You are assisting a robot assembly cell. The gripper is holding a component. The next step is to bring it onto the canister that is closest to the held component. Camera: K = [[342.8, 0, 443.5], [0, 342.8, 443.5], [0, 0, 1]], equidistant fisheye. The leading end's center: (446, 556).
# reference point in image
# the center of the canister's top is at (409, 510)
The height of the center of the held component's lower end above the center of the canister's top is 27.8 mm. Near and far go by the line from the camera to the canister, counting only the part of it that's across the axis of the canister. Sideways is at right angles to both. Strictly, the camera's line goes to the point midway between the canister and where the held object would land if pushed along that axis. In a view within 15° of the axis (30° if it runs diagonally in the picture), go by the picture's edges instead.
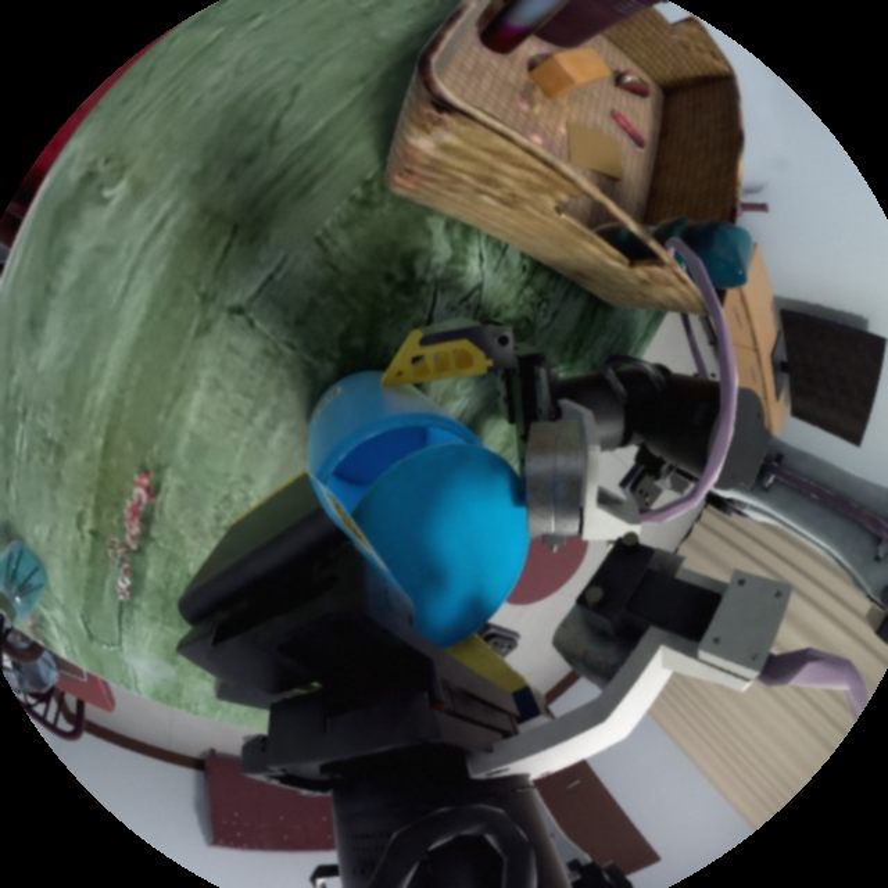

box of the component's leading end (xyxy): [335, 442, 524, 650]
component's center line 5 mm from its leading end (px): (452, 560)
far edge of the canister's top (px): (441, 566)
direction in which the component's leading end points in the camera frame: [-0.57, -0.12, 0.81]
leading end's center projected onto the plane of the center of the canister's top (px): (426, 522)
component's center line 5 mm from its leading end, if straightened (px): (450, 563)
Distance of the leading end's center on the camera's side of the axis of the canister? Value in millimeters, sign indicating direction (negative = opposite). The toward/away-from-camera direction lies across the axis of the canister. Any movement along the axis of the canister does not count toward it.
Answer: -11
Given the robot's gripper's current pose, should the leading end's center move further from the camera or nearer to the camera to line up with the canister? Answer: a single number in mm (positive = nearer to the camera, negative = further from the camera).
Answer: 11
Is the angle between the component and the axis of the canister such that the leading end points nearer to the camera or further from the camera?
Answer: further
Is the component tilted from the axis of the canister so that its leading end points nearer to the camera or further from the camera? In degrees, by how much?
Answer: further, 6°
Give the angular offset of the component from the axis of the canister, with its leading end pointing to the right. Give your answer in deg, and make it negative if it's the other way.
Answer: -18
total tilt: 19°
